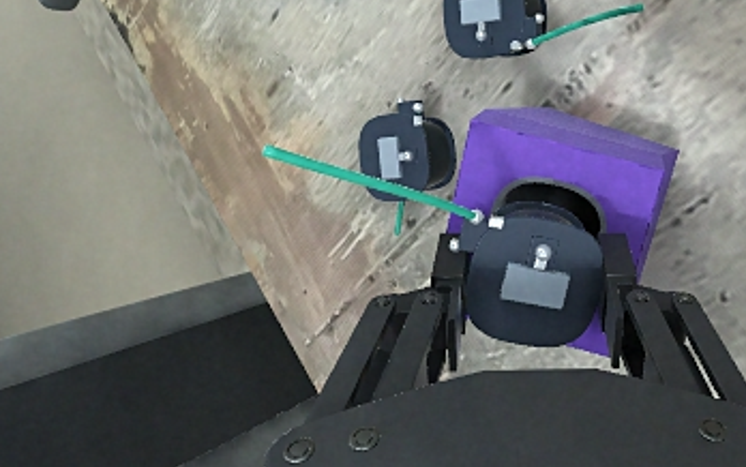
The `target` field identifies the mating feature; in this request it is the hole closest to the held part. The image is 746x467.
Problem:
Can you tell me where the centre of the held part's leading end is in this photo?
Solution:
[532, 253]
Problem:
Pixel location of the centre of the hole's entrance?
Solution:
[545, 235]
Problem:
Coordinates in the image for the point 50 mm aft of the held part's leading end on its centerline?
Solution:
[539, 340]
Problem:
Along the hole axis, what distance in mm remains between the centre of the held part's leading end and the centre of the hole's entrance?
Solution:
5.5 mm
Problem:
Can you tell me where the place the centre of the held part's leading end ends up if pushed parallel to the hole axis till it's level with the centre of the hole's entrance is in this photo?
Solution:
[535, 246]
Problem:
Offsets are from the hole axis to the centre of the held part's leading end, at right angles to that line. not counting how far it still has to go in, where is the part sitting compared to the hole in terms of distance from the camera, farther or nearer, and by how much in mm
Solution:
farther, 4.2 mm
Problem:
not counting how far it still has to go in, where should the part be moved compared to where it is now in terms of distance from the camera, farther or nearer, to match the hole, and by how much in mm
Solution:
nearer, 4.2 mm
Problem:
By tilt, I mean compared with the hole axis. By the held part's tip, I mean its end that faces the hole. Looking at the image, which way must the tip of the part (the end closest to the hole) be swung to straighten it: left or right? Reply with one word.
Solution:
right
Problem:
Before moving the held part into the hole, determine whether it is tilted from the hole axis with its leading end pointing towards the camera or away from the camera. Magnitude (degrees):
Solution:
Away, 4°
